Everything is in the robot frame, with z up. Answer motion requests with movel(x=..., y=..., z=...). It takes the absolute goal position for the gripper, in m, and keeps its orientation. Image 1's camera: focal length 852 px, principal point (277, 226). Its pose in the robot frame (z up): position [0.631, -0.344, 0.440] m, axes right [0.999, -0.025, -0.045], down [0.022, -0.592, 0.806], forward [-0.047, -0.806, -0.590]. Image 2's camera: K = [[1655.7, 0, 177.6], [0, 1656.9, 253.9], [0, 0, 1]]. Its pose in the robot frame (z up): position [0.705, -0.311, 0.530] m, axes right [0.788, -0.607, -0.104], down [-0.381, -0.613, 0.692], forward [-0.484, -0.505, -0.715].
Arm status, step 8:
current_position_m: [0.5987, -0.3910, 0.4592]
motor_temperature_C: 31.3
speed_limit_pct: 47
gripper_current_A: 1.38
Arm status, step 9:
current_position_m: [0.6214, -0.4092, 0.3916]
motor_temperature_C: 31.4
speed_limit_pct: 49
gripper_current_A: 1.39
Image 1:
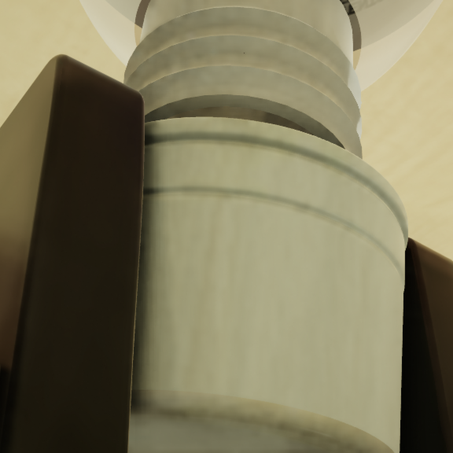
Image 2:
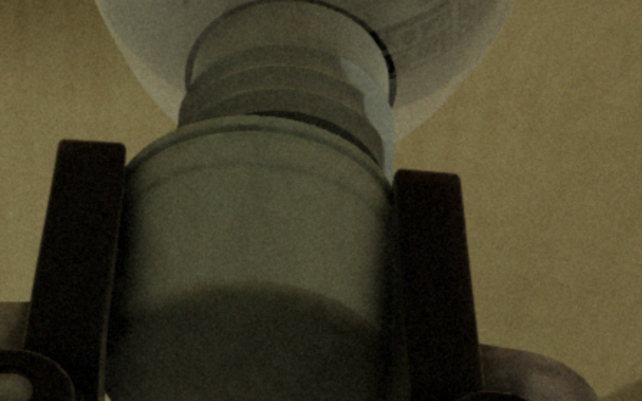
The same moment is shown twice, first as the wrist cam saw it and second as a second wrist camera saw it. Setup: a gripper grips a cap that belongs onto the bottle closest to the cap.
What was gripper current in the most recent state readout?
1.39 A
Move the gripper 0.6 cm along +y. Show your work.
Now at [0.6214, -0.4092, 0.3916]
Move by [0.0000, 0.0060, 0.0000]
x: 0.6214 + 0.0000 = 0.6214
y: -0.4092 + 0.0060 = -0.4032
z: 0.3916 + 0.0000 = 0.3916
=> movel(x=0.6214, y=-0.4032, z=0.3916)
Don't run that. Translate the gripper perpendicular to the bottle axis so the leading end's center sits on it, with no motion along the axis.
movel(x=0.6204, y=-0.4146, z=0.3916)
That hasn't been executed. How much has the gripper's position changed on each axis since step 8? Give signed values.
[0.0227, -0.0182, -0.0676]
